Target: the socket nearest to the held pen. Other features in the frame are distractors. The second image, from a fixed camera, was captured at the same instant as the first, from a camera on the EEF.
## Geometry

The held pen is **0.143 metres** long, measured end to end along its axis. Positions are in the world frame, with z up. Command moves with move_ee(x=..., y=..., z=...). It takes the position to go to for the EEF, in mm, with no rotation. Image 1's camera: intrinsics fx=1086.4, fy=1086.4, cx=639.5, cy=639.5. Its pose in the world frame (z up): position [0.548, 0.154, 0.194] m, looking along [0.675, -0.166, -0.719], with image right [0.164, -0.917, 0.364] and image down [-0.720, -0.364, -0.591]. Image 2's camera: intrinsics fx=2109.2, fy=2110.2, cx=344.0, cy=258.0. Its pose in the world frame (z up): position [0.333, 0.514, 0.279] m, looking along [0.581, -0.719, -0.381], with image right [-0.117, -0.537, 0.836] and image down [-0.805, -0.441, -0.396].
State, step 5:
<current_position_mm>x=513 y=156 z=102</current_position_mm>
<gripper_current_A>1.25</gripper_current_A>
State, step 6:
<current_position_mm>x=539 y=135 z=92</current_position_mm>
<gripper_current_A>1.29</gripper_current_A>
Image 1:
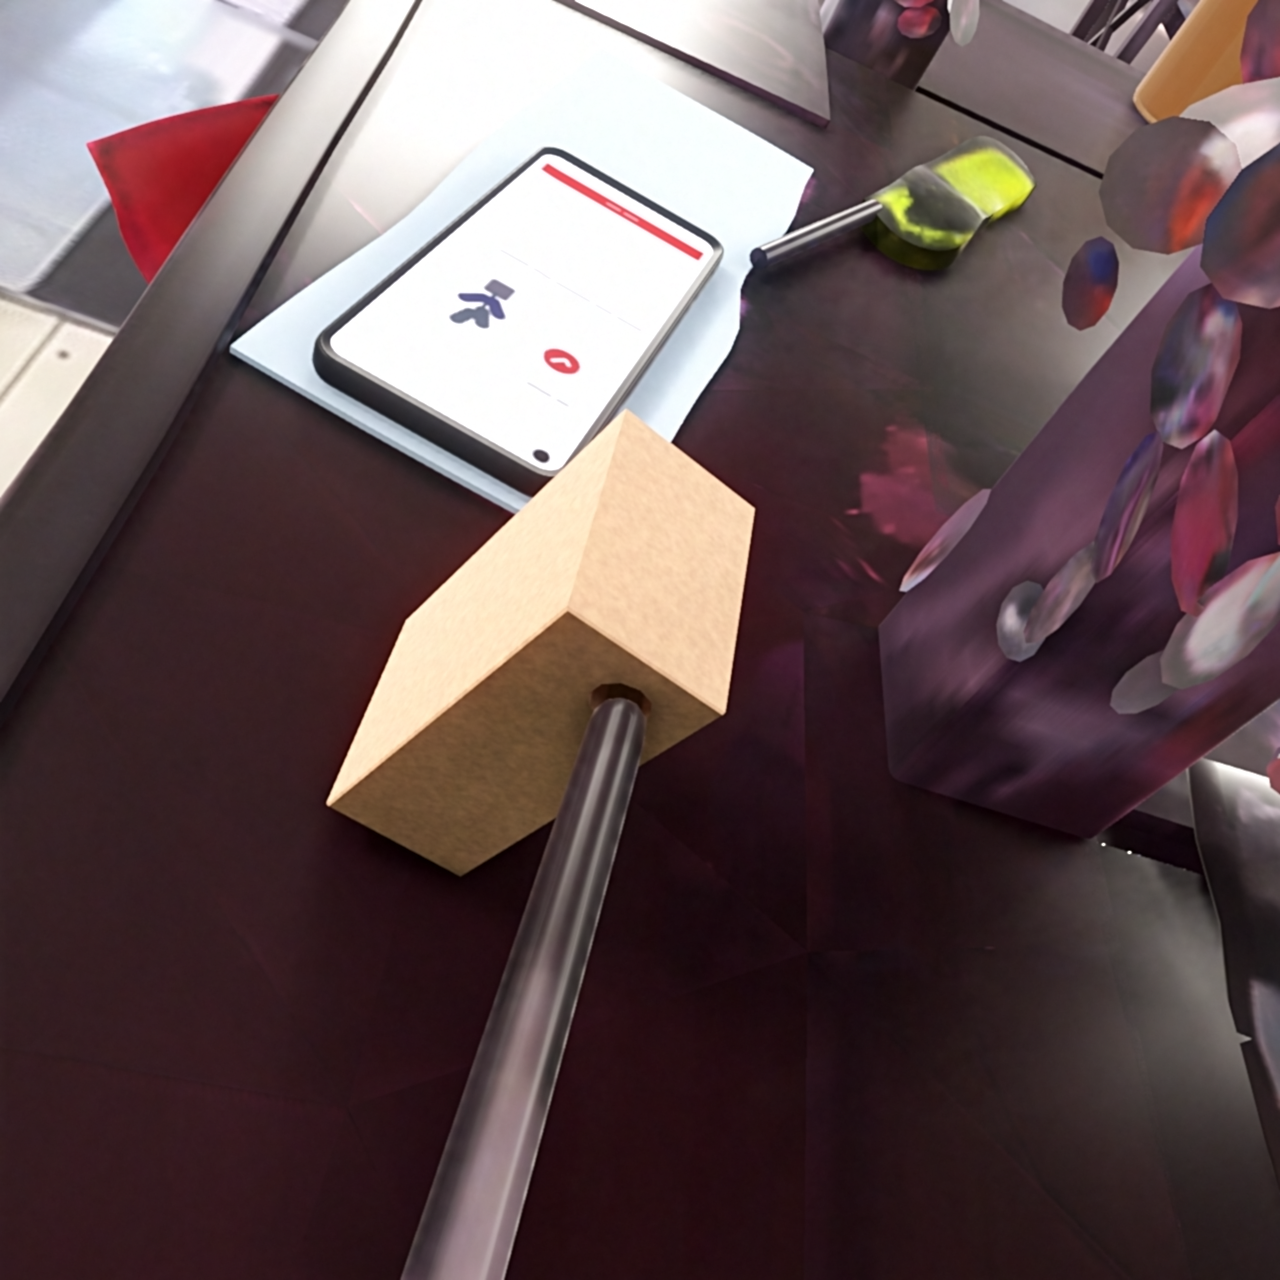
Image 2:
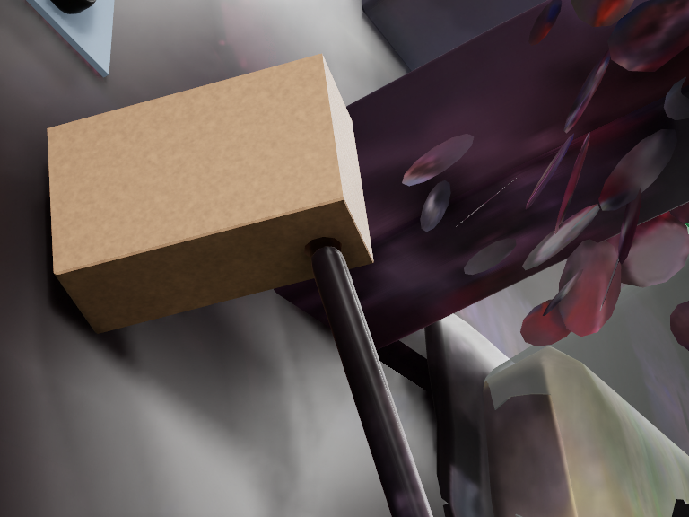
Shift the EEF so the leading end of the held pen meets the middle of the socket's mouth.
move_ee(x=541, y=136, z=92)

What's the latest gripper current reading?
1.29 A

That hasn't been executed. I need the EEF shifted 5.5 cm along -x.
move_ee(x=484, y=135, z=92)

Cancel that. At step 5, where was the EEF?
x=513 y=156 z=102
